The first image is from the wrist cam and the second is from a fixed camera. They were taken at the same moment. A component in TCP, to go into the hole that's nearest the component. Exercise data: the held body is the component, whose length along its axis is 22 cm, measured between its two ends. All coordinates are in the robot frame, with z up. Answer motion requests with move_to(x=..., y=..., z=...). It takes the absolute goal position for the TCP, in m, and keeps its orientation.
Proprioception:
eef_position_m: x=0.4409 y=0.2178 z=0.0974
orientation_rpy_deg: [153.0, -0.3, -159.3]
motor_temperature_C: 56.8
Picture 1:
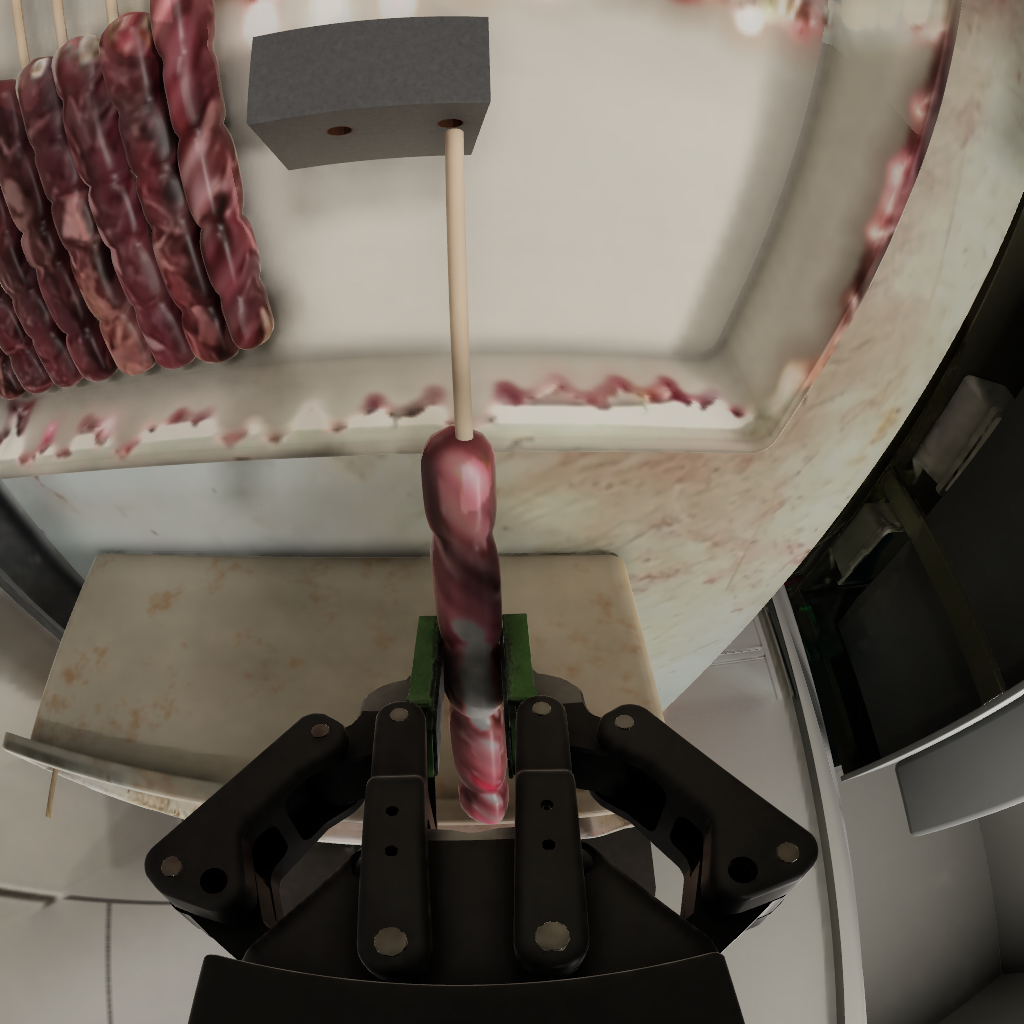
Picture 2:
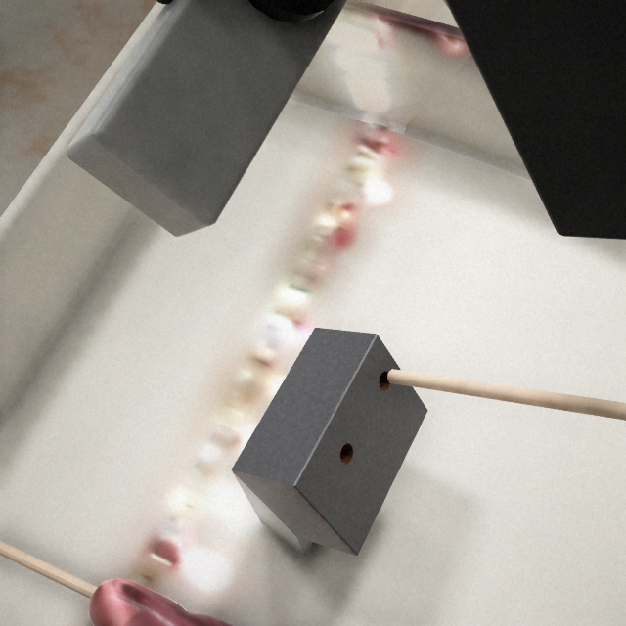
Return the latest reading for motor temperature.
56.8 C
